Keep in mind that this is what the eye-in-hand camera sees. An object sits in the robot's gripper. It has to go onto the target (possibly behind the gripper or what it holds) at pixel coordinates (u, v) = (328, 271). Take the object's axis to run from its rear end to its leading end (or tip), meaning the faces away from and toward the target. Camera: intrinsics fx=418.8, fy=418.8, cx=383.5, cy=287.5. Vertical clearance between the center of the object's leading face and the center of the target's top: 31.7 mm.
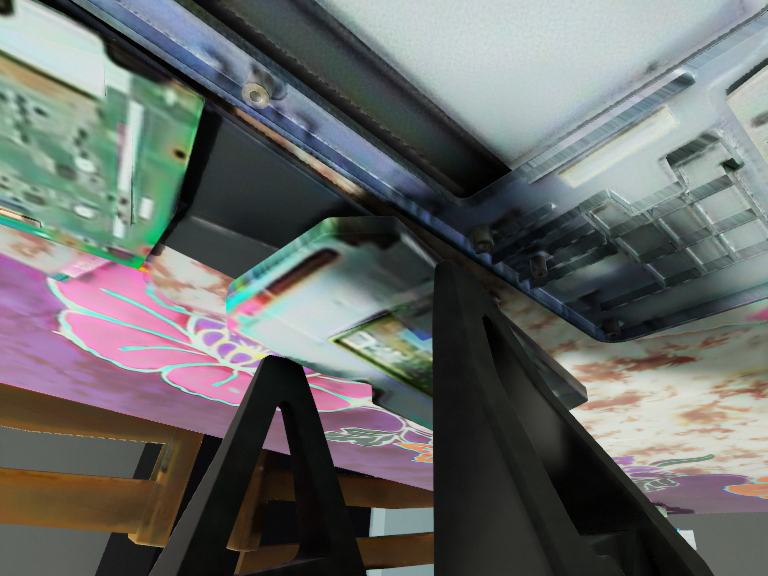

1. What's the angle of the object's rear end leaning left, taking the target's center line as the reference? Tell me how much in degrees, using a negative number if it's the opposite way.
1.4
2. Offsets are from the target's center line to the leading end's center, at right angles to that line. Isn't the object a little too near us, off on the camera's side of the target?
Yes
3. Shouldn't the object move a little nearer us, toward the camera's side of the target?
No
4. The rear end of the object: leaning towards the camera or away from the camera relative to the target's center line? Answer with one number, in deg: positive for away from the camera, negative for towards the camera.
-4.3
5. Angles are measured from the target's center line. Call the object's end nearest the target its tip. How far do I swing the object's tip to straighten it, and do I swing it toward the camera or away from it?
4.3°, toward the camera
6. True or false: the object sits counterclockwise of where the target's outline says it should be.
False.
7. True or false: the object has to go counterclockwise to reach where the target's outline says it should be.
True.
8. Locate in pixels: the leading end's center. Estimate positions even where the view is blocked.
[415, 351]
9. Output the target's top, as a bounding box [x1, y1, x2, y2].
[161, 122, 486, 351]
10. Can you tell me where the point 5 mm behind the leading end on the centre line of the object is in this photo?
[414, 364]
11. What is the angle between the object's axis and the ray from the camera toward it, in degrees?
59.5°
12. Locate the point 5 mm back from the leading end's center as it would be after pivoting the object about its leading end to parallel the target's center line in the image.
[414, 365]
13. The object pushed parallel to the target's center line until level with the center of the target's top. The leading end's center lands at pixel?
[418, 273]
